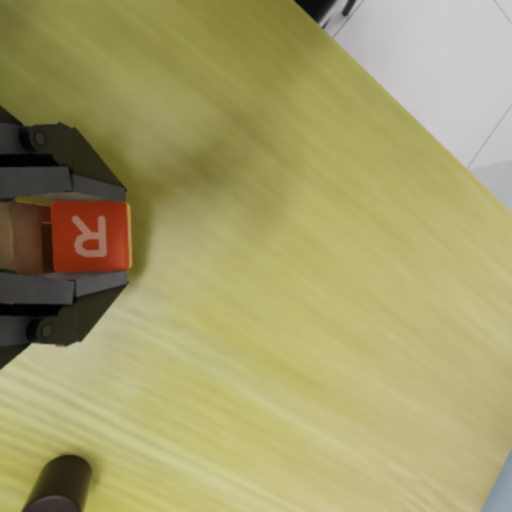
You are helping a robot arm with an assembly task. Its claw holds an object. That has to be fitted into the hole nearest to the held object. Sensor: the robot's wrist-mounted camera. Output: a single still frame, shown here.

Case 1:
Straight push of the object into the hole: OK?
No. Tilt the object's rear end 12 deg to the near side, pivoting on its leading end. Move the object 9.5 mm toward the bottom of the picture and 1.9 mm to the far side. Then guide it straight in.
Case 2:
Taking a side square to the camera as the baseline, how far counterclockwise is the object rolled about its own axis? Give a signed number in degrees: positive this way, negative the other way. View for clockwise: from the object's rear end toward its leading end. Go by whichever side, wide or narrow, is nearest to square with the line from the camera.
0
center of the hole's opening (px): [52, 258]
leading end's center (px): [56, 236]
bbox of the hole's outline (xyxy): [40, 221, 63, 296]
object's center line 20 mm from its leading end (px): [104, 236]
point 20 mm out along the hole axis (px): [97, 257]
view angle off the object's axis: 73 deg
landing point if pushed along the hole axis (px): [49, 236]
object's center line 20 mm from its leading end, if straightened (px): [101, 236]
